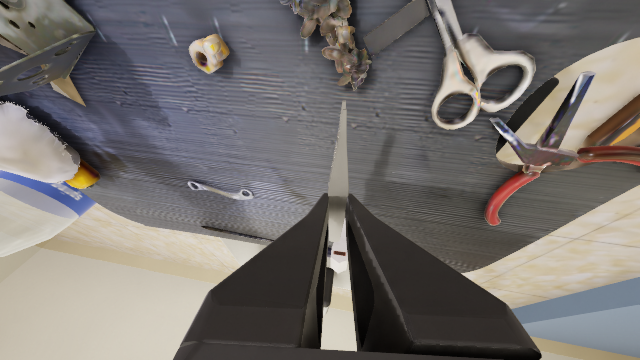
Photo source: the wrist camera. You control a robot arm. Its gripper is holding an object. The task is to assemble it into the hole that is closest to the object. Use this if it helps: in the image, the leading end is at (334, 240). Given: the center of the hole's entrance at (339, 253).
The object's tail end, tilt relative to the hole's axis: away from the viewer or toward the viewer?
Toward
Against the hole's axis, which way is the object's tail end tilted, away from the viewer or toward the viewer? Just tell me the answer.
Toward
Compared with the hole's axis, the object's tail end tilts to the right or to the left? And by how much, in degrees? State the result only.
Right, 1 degree
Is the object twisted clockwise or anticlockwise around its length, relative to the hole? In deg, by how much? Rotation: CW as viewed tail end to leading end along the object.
Anticlockwise, 7 degrees
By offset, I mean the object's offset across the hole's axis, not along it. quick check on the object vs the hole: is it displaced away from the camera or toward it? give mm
toward the camera, 3.0 mm
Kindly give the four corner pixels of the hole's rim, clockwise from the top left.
(334, 250), (345, 252), (345, 255), (334, 254)
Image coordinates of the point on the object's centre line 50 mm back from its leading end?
(336, 208)
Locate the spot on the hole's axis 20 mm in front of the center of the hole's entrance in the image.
(340, 243)
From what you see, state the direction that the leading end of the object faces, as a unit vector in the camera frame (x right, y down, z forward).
[0.03, 0.62, 0.78]
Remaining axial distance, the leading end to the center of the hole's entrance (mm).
29.9 mm
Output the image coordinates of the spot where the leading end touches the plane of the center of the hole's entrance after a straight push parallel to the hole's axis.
(333, 255)
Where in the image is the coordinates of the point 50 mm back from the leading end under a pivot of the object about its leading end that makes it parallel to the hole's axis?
(335, 202)
